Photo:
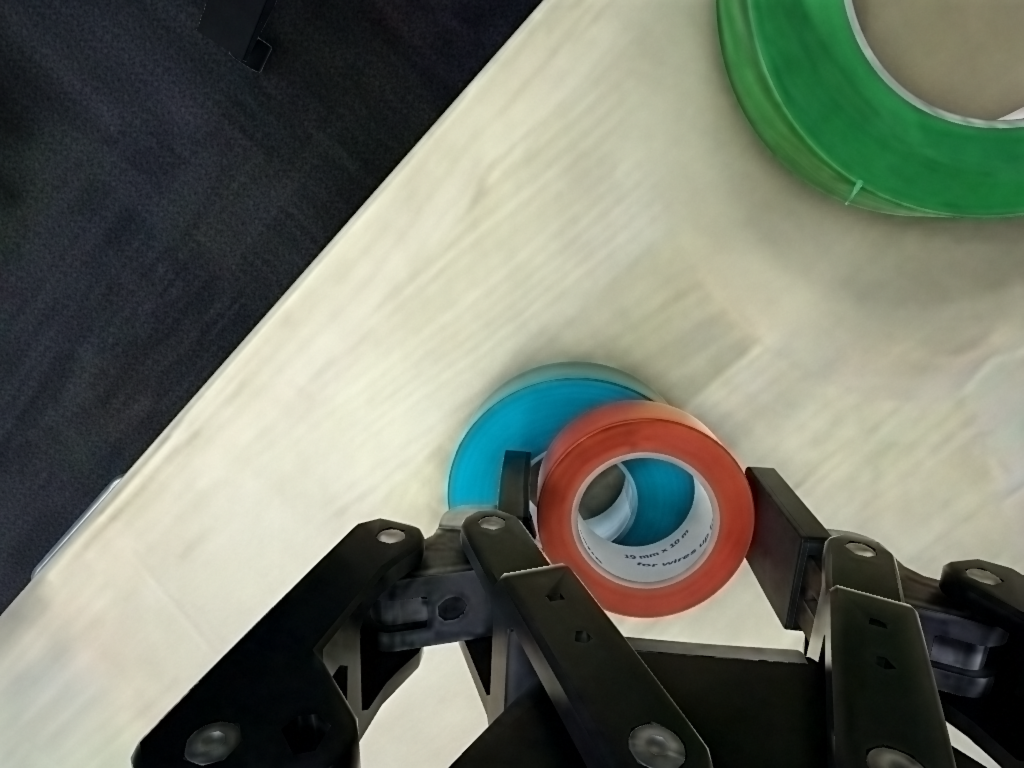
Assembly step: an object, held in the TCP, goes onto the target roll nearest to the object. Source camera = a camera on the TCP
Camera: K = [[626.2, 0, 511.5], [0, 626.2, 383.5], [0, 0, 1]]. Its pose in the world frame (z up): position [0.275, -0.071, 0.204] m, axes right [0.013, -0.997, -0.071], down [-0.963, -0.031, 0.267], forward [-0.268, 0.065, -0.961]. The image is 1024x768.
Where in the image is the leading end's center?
(633, 490)
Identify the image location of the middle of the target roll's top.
(574, 502)
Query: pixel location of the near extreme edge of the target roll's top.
(553, 379)
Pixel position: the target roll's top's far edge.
(594, 614)
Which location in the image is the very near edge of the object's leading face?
(619, 398)
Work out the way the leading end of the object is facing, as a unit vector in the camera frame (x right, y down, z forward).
[0.06, -0.21, 0.98]
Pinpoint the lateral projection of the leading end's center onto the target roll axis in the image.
(575, 505)
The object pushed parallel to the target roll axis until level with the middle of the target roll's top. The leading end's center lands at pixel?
(632, 487)
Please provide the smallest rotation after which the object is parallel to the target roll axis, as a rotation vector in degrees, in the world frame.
[-1, -4, 0]
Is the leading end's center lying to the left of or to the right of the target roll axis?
right
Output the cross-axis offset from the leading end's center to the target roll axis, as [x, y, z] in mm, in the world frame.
[-5.3, 15.8, 0.0]
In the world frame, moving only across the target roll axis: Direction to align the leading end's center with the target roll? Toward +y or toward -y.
+y
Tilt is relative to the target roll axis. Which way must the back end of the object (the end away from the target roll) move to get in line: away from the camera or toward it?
Away from the camera
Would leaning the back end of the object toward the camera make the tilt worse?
Yes
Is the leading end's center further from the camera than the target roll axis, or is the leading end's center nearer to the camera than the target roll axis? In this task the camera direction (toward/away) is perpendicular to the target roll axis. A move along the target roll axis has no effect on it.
nearer
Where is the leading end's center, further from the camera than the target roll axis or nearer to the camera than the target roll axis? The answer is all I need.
nearer
